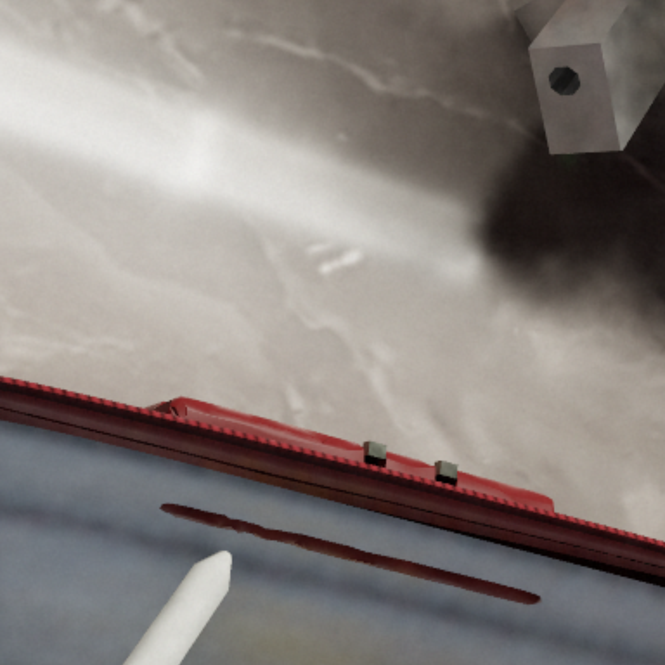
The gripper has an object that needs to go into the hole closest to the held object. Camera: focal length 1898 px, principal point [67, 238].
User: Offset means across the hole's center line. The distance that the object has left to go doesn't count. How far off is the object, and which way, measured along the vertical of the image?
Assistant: 5.7 mm toward the top
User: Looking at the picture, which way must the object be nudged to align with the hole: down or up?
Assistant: Down
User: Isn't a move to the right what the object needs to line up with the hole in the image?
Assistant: No
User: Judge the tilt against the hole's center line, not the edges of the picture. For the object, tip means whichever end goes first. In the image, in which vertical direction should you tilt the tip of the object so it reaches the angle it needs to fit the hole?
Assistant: Up
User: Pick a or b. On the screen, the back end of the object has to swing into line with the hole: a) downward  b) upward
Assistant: a
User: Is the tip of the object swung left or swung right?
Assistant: It's swung left.
